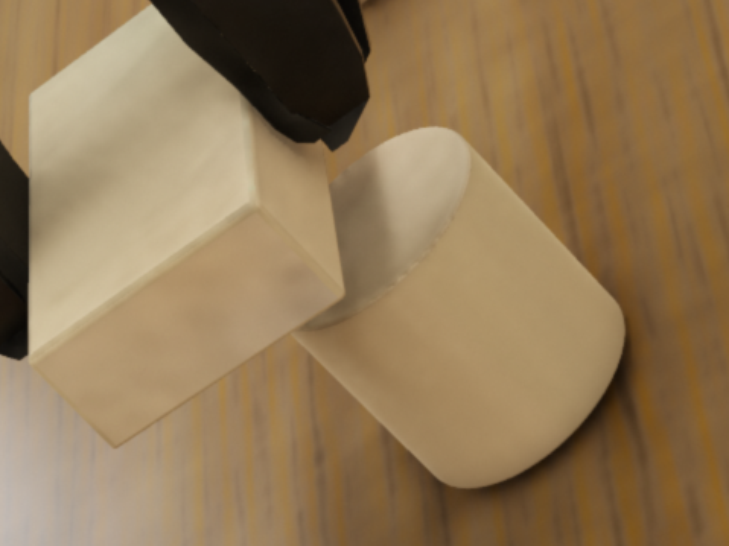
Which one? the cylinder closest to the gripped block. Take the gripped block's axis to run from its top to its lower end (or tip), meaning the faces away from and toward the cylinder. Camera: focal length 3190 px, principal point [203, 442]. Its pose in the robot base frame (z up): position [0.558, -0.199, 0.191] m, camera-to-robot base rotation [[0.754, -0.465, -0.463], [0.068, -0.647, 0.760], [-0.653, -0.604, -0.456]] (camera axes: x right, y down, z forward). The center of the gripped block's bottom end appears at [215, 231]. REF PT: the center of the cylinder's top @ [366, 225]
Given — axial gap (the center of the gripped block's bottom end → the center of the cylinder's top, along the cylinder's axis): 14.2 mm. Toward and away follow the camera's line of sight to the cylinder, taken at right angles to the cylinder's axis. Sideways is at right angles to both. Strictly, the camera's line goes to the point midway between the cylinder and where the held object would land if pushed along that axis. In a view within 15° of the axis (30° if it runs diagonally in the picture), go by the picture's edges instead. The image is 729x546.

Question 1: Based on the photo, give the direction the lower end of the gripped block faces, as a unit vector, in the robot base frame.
[-0.04, -0.03, -1.00]
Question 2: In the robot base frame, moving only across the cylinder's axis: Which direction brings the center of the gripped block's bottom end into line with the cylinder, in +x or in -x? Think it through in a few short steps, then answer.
Move down in the image ≈ -12.2 mm, along [-0.89, -0.46, 0.00]
Move away from the camera ≈ 3.0 mm, along [-0.46, 0.89, 0.00]
x: -12.2 × -0.89 + 3.0 × -0.46 = 9.5 mm
Answer: +x
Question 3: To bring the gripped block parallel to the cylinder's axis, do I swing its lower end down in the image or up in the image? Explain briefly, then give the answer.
Lower end at [215, 231]
10 mm back along its center line: [158, 168]
If it were straight, that would be at [155, 172]
The difference has a component of 4.9 px up in the image
At about 9.24 px/mm, that's 4.9 / 9.24 = 0.5 mm
Its top leans asin(0.5 / 10) = 3° that way, so its lower end points down in the image
Answer: up
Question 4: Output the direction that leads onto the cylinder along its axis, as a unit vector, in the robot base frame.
[0.00, 0.00, -1.00]
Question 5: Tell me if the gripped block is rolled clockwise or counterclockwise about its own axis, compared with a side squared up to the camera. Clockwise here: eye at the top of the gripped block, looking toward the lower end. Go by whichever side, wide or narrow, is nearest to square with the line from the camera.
clockwise
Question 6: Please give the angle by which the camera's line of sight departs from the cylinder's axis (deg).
63
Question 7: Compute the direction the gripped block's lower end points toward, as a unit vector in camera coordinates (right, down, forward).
[0.62, 0.64, 0.45]
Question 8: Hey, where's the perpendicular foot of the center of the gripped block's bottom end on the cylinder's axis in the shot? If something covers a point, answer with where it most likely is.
[285, 144]
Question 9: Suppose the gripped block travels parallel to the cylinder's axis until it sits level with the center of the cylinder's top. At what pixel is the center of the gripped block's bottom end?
[298, 311]
